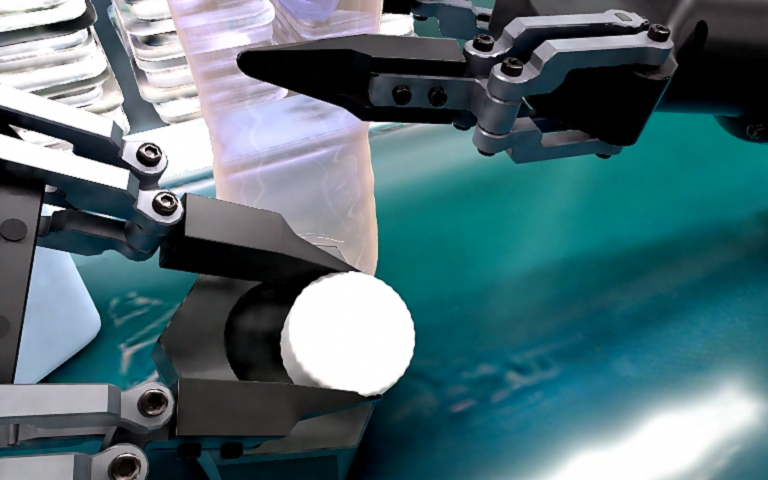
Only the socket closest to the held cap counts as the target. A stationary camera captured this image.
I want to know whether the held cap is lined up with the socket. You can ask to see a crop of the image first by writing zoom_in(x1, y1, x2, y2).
zoom_in(190, 110, 560, 480)
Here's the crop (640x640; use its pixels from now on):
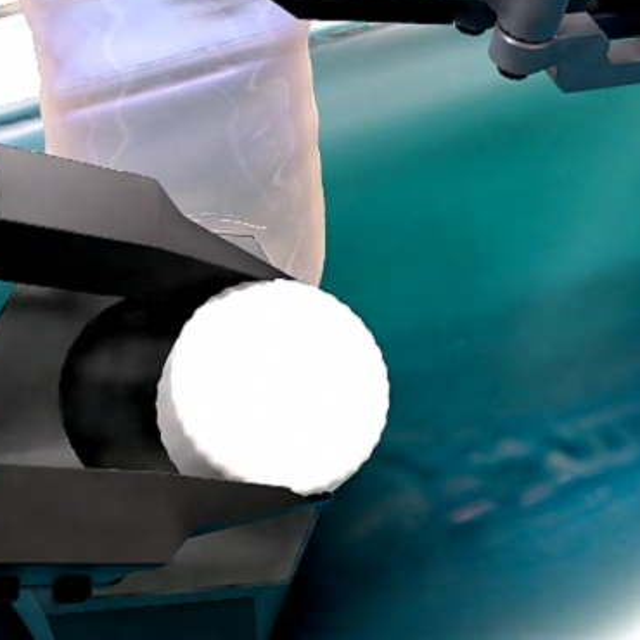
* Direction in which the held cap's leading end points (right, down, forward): [-0.29, 0.44, 0.85]
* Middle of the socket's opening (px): x=171, y=397
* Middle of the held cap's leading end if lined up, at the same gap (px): x=186, y=382
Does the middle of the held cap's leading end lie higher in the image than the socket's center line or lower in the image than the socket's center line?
Lower
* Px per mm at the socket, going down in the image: 5.5
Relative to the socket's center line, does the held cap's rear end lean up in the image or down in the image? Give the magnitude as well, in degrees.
0 deg
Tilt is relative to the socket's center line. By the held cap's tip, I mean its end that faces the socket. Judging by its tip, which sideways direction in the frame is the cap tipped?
Right
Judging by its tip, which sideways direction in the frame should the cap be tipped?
Left
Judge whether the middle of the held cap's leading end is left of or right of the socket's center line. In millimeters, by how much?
Right, 13.9 mm
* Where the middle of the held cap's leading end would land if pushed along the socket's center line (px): x=245, y=421
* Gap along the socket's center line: 8.4 mm
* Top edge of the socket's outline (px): x=178, y=294
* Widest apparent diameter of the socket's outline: 223 px
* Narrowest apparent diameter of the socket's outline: 208 px
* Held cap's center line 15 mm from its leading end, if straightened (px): x=297, y=382
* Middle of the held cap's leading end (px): x=262, y=408
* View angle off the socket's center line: 24 deg
